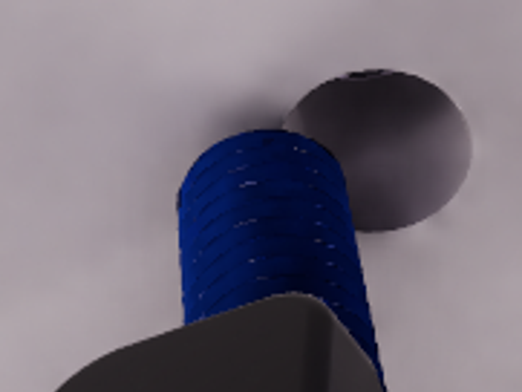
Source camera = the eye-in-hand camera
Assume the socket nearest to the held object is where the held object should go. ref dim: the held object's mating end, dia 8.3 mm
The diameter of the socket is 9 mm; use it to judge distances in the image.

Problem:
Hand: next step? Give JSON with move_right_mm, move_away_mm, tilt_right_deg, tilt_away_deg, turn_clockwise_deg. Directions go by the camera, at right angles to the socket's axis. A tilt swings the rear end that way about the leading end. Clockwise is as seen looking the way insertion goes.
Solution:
{"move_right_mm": 5.5, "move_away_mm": -0.9, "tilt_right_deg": -4, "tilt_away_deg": 0, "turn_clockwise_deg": 0}
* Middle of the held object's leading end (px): (261, 193)
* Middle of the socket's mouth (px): (375, 155)
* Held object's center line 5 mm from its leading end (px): (269, 260)
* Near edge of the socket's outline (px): (371, 74)
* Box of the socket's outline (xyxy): [280, 75, 469, 232]
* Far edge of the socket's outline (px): (378, 233)
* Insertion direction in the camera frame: [-0.03, -0.39, 0.92]
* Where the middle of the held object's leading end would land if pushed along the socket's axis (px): (261, 177)
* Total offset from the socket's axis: 5.6 mm
